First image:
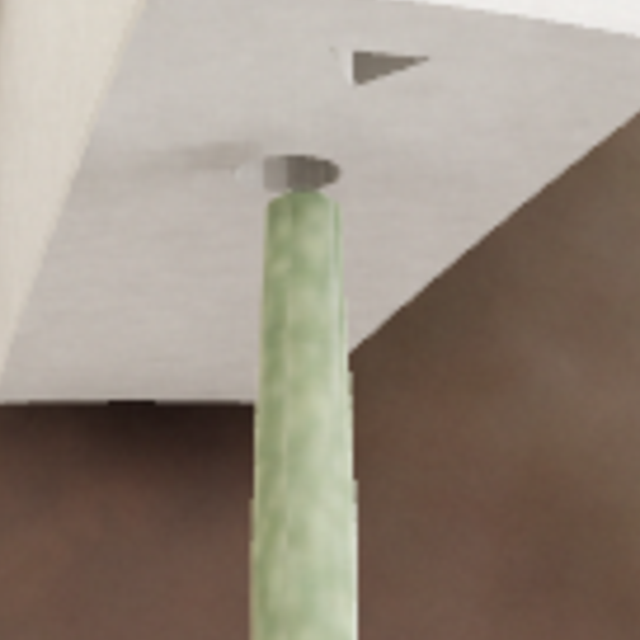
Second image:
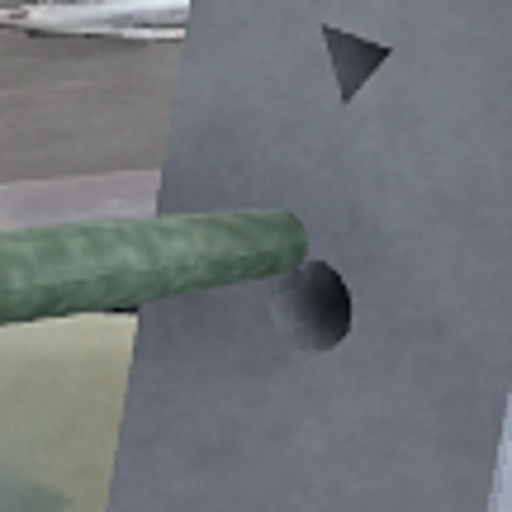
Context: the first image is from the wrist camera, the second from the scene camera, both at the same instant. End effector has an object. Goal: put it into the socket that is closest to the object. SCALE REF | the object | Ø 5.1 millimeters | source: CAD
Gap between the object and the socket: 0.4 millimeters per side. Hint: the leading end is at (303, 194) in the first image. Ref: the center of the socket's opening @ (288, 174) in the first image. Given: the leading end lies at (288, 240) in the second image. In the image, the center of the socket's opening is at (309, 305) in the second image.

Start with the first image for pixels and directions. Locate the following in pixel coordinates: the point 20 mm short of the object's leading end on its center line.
(304, 530)
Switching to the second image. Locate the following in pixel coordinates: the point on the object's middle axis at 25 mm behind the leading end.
(47, 272)
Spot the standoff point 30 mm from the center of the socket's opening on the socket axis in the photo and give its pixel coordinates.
(30, 418)
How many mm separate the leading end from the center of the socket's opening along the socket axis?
3.1 mm
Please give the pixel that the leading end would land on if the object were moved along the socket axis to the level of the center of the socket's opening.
(316, 229)
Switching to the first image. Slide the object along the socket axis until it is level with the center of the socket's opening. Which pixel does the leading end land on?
(302, 143)
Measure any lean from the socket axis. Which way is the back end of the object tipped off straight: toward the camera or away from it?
The back end is tipped toward the camera.
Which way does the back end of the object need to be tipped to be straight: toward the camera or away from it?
The back end needs to be tipped away from the camera.
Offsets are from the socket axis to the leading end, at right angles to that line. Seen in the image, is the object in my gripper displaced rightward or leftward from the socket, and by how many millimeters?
Rightward, 0.8 mm
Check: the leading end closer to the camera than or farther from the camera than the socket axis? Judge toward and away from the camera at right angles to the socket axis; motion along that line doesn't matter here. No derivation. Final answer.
Closer
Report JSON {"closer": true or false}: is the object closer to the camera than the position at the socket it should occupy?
{"closer": true}
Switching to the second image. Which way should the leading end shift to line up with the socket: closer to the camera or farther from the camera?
Farther
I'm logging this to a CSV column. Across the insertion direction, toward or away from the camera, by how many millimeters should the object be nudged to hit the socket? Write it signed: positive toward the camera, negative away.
-2.4
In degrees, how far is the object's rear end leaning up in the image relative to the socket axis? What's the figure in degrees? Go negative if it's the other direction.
7
